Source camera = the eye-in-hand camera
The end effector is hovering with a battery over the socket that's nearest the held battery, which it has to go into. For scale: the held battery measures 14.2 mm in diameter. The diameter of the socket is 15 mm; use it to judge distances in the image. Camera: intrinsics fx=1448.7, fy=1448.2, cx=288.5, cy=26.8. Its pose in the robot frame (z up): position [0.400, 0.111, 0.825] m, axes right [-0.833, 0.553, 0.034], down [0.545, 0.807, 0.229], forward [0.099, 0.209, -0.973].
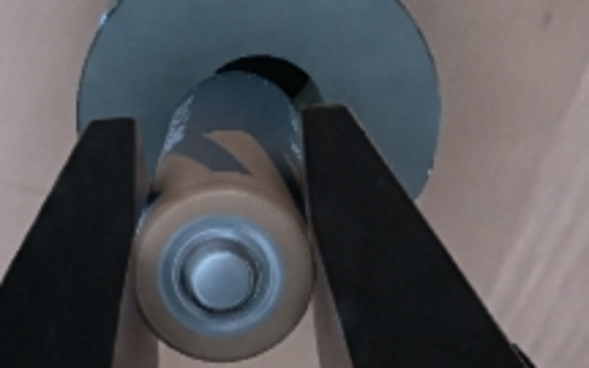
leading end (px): (235, 134)
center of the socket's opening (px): (259, 119)
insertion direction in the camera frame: [-0.03, -0.23, 0.97]
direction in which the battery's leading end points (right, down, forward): [-0.01, -0.14, 0.99]
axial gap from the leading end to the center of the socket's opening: 0.006 m
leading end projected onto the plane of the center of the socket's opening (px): (235, 118)
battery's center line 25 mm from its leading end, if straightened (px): (235, 217)
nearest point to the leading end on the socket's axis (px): (260, 135)

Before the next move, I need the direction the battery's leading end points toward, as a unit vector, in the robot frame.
[0.03, 0.08, -1.00]

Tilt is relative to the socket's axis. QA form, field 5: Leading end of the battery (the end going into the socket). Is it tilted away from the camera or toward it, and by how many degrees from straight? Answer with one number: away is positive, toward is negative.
5°

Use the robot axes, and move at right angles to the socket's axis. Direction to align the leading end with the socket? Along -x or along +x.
-x

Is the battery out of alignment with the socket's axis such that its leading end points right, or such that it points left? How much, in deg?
1 deg right

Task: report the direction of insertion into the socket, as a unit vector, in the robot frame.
[0.00, 0.00, -1.00]

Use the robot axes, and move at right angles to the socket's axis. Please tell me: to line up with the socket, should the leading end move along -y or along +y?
+y

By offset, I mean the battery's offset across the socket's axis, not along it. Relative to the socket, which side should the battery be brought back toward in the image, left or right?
Right

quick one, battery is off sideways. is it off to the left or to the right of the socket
to the left
